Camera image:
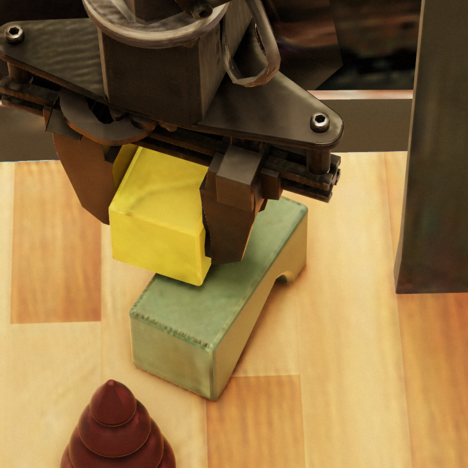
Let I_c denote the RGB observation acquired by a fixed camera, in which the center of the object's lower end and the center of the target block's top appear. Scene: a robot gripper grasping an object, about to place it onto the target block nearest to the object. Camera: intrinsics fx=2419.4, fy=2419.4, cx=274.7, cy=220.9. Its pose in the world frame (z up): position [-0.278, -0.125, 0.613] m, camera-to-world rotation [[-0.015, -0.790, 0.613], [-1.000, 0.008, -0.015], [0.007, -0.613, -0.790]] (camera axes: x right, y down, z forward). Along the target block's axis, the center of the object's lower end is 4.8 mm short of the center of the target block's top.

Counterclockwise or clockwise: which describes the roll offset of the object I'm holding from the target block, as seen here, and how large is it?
Counterclockwise, 7°.

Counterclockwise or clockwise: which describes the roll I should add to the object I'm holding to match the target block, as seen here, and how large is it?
Clockwise, 7°.

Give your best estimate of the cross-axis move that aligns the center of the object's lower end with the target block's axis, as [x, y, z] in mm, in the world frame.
[-4.6, -13.7, 0.0]

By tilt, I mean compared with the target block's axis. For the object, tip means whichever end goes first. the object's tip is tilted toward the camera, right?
no

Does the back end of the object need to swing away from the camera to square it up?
Yes

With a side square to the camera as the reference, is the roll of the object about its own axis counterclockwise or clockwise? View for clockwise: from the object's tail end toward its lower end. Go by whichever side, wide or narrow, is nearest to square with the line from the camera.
Clockwise

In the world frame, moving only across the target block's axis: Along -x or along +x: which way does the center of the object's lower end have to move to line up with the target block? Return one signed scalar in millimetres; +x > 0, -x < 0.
-4.6

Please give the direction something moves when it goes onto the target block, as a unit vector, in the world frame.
[0.00, 0.00, -1.00]

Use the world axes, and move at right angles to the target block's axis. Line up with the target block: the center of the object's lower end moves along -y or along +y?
-y

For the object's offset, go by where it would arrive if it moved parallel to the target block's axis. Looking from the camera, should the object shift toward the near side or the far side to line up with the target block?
Near side

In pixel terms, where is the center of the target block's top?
(219, 257)

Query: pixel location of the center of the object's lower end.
(174, 235)

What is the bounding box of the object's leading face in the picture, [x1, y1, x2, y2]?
[111, 184, 236, 288]

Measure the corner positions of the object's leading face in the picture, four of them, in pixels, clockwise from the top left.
(148, 184), (236, 211), (201, 288), (111, 260)

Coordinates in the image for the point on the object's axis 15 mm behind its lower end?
(171, 208)

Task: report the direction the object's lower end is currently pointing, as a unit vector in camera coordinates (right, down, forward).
[0.01, 0.55, 0.83]

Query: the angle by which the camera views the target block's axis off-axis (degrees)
37°

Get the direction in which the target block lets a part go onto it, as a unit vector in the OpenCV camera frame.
[-0.01, 0.61, 0.79]

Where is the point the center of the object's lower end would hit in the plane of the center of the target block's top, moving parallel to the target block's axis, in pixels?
(174, 245)

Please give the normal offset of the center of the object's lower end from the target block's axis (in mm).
14.5 mm
